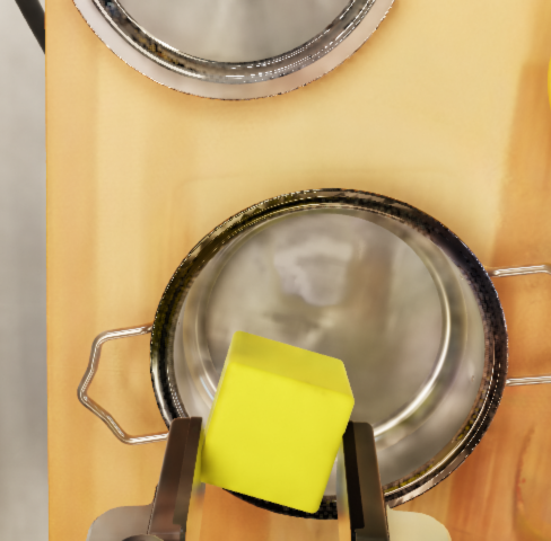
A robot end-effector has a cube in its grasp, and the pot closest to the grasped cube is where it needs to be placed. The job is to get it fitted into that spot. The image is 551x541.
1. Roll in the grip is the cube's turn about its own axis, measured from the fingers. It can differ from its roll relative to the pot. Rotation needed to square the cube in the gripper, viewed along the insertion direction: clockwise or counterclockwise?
Counterclockwise
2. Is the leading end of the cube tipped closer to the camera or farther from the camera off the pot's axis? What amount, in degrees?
5.9 degrees farther
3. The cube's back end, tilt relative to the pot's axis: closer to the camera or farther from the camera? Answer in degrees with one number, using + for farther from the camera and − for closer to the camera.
-5.9
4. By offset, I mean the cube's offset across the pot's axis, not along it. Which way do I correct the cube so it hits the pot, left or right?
right
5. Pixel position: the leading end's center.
(273, 395)
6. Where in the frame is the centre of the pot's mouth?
(328, 365)
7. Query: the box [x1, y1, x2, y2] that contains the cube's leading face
[204, 327, 344, 461]
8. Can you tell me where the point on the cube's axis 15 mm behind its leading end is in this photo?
(273, 417)
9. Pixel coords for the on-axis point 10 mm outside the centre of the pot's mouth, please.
(330, 380)
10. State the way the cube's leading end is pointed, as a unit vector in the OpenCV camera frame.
[0.02, -0.18, 0.98]
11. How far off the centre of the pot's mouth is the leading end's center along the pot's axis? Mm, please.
18.7 mm
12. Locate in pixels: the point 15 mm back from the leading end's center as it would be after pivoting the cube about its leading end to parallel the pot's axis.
(273, 423)
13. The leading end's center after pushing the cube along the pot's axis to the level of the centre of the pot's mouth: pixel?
(273, 366)
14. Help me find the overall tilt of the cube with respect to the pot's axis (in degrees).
5.9
